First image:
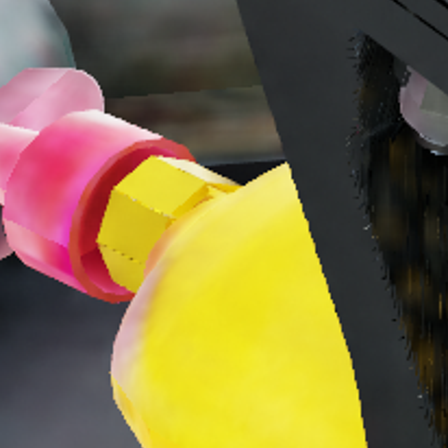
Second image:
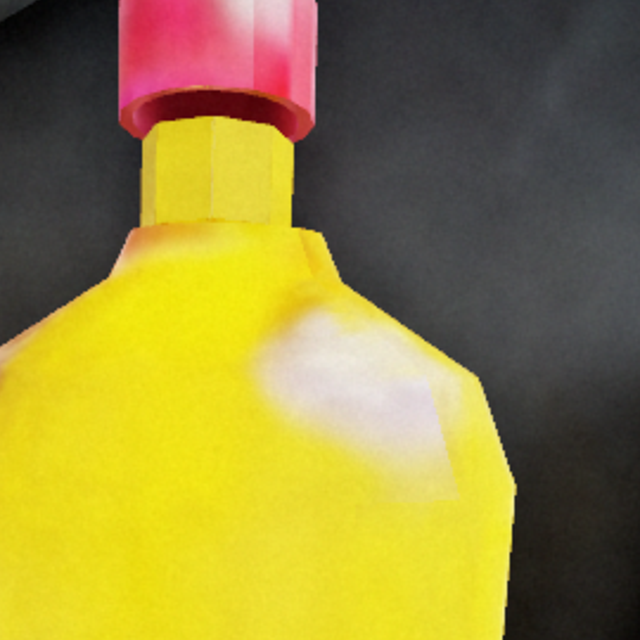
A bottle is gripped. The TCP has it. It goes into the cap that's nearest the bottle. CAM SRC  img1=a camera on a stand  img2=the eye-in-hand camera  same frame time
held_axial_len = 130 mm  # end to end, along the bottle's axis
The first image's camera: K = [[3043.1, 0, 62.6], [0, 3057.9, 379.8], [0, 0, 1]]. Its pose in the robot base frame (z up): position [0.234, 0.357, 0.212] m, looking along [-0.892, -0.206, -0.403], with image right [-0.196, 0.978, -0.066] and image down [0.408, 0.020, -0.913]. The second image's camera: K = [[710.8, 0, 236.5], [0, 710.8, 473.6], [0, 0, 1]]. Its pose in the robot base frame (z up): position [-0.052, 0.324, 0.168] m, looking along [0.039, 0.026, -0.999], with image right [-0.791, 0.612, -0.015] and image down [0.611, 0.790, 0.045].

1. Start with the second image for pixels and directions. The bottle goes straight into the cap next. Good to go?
Yes. It's lined up and straight, so push it straight in.
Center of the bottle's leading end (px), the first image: [151, 221]
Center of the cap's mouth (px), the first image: [136, 220]
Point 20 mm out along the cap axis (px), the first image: [259, 281]
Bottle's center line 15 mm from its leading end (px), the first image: [244, 267]
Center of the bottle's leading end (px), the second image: [217, 143]
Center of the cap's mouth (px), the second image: [216, 122]
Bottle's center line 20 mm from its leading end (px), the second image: [212, 343]
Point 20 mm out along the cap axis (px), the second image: [209, 322]
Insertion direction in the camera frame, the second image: [0.04, -0.99, -0.13]
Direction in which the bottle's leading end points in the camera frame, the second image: [0.03, -0.99, -0.13]
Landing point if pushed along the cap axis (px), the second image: [218, 120]
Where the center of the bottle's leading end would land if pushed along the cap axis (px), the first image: [138, 214]
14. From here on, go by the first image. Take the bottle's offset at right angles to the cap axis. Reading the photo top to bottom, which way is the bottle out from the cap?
Toward the top
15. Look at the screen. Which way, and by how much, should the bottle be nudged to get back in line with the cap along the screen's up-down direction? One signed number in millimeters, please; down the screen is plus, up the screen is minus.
+0.7 mm
